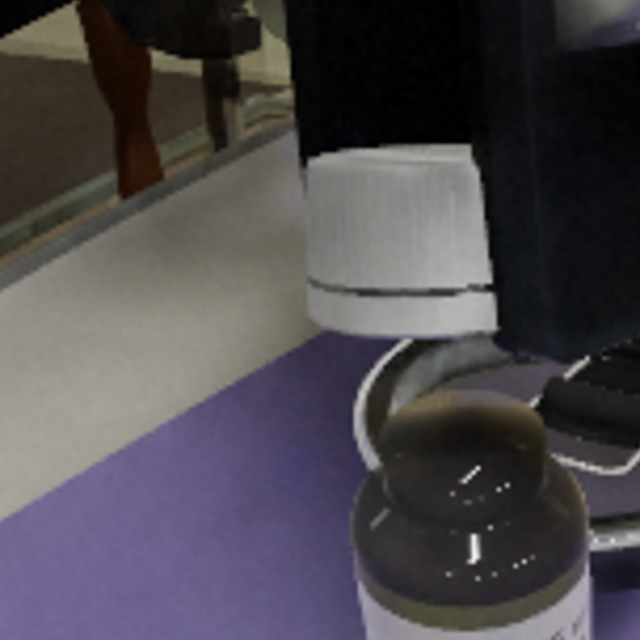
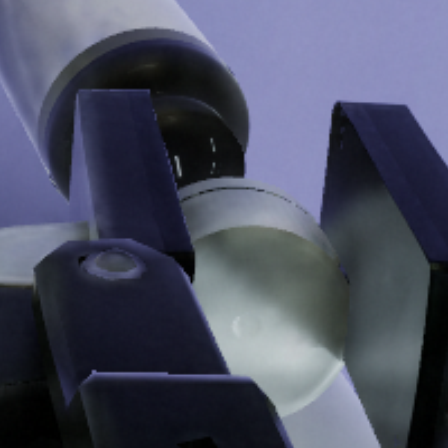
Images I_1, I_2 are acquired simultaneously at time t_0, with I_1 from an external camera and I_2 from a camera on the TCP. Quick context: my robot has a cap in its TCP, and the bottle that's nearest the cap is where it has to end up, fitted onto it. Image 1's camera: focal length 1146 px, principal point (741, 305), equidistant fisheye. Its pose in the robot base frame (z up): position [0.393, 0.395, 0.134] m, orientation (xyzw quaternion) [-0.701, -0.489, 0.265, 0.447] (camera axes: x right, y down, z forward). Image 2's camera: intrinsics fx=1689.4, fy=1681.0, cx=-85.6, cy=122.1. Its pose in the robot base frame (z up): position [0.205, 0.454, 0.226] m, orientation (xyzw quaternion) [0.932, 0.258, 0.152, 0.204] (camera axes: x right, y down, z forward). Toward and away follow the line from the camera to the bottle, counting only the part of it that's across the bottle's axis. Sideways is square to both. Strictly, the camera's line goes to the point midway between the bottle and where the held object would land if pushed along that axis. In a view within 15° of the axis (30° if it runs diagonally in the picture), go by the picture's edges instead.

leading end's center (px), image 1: (433, 310)
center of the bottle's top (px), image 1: (462, 434)
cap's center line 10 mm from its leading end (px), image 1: (429, 194)
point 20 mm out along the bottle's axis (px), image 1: (450, 240)
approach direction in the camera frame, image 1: [-0.07, 0.89, 0.46]
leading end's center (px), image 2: (225, 275)
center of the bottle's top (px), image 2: (175, 180)
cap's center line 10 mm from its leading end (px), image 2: (241, 313)
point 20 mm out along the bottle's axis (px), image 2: (238, 278)
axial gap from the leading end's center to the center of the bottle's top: 15 mm
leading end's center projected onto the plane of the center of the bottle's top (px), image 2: (180, 203)
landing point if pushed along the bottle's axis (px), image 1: (444, 451)
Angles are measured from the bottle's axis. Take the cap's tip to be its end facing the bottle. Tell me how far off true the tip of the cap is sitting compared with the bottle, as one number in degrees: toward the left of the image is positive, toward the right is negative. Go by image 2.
-4°
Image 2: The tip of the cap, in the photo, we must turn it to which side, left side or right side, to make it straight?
left
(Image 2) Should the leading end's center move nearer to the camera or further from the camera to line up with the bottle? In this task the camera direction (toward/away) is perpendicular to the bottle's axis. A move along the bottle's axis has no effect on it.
nearer
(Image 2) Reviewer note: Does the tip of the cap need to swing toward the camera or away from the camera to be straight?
The tip needs to swing 15° toward the camera.
